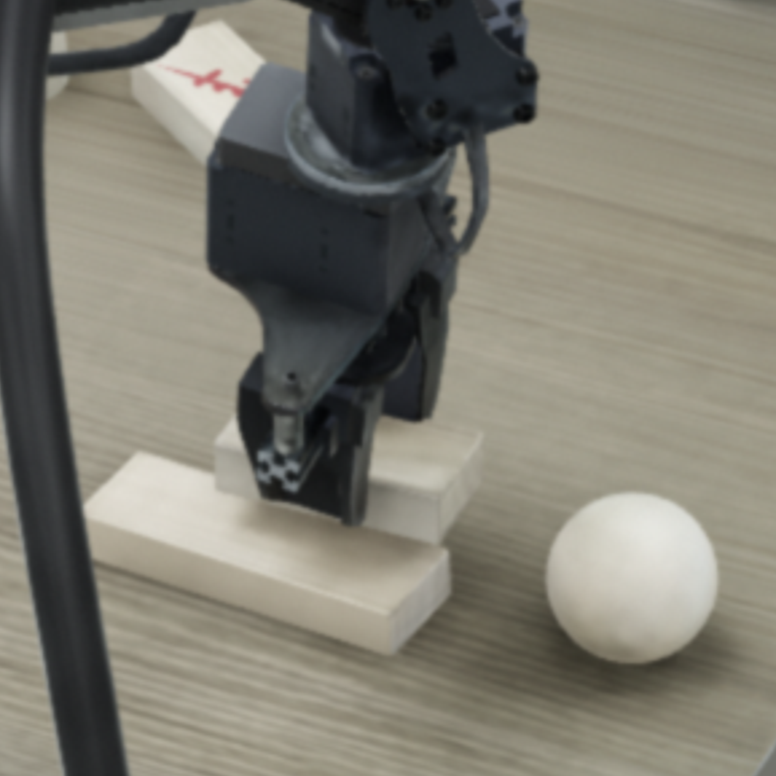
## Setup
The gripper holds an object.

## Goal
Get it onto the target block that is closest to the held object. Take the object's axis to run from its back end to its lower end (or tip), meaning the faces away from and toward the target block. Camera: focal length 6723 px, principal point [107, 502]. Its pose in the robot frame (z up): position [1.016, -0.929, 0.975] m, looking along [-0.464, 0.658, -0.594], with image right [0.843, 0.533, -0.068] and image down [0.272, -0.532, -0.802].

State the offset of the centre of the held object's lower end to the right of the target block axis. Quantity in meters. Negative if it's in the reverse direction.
0.022
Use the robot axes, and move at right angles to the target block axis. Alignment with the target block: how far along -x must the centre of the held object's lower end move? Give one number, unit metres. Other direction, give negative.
0.016
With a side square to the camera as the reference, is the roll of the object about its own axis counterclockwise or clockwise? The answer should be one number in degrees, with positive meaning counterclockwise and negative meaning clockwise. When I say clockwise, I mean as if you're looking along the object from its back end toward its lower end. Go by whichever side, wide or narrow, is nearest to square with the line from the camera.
-22
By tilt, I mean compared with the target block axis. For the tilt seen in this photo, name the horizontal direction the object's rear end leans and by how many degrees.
Right, 2°
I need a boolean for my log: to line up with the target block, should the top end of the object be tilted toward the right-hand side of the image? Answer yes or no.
no
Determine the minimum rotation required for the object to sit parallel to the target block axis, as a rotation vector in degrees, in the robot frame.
[1, -2, 0]
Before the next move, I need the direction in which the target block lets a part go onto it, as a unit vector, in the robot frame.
[0.00, 0.00, -1.00]
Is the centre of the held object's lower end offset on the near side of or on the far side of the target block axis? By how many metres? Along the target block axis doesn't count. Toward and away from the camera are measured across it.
0.005 m to the far side
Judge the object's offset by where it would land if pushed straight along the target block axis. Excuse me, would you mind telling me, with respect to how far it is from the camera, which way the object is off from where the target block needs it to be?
Too far from the camera
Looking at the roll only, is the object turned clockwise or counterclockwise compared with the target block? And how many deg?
8° counterclockwise
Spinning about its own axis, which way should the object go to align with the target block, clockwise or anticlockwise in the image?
It should go clockwise.
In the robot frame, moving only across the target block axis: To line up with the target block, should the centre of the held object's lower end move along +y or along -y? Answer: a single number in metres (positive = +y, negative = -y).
-0.016
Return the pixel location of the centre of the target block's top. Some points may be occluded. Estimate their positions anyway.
[261, 530]
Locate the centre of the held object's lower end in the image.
[348, 485]
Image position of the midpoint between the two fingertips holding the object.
[357, 458]
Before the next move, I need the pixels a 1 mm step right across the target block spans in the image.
4.0
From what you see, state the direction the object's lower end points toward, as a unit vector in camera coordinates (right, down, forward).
[0.03, 0.80, 0.60]
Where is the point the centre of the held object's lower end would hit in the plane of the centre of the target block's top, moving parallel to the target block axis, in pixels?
[350, 513]
